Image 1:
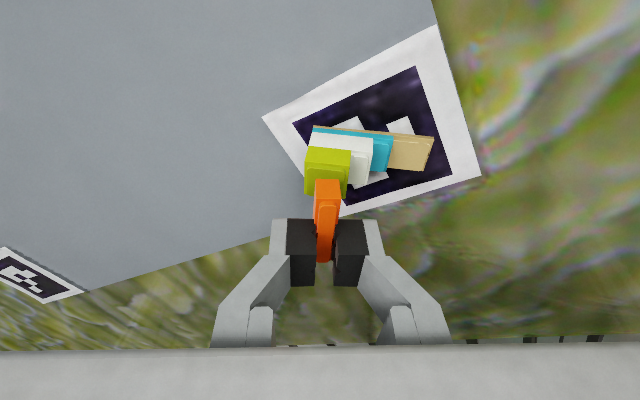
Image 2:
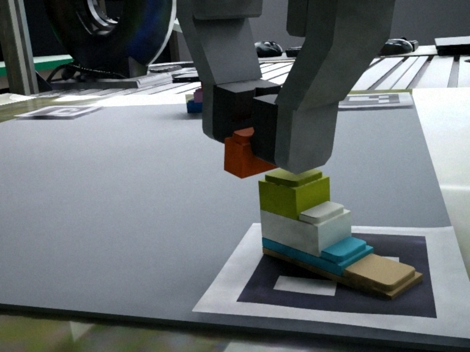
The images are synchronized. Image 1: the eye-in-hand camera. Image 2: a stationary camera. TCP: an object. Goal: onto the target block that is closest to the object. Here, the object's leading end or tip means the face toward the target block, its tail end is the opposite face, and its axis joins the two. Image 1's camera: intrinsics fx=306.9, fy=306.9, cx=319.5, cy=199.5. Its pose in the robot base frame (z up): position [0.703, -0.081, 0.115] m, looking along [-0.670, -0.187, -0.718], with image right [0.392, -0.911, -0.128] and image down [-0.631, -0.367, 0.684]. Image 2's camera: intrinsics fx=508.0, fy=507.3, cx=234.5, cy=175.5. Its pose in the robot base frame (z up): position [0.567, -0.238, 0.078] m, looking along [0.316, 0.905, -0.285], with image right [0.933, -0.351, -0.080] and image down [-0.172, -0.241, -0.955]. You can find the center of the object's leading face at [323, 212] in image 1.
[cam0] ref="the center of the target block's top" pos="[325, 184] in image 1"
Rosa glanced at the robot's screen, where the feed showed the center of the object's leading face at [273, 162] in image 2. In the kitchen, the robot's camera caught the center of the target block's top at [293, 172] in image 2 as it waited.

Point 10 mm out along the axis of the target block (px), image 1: [321, 203]
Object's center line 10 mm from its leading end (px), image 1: [324, 233]
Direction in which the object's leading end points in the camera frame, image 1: [-0.04, -0.68, 0.73]
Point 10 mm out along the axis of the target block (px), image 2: [291, 141]
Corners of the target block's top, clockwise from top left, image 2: [261, 174], [292, 164], [325, 170], [294, 182]
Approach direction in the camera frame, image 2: [0.08, 0.96, 0.28]
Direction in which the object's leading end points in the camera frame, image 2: [-0.04, 0.92, 0.39]
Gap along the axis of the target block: 5 mm
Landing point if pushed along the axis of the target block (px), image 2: [274, 180]
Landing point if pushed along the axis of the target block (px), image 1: [325, 202]
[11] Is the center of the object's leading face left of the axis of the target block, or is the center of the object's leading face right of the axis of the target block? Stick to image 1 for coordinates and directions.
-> Right
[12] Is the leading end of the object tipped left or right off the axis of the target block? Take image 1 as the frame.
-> Left
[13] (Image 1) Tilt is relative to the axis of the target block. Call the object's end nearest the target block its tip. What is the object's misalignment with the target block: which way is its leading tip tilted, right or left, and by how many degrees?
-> Left, 9 degrees
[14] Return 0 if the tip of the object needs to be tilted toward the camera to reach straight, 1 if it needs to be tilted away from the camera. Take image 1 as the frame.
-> 0
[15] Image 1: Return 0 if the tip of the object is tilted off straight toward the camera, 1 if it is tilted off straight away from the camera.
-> 1
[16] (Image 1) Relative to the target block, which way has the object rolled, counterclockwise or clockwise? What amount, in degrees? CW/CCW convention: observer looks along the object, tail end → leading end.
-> 1° clockwise
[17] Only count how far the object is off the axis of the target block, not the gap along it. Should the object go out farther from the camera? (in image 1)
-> No
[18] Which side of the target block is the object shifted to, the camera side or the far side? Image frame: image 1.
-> The far side, 9 mm.
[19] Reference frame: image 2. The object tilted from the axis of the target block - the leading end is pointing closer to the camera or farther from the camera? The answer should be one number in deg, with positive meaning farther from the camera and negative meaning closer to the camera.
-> 6
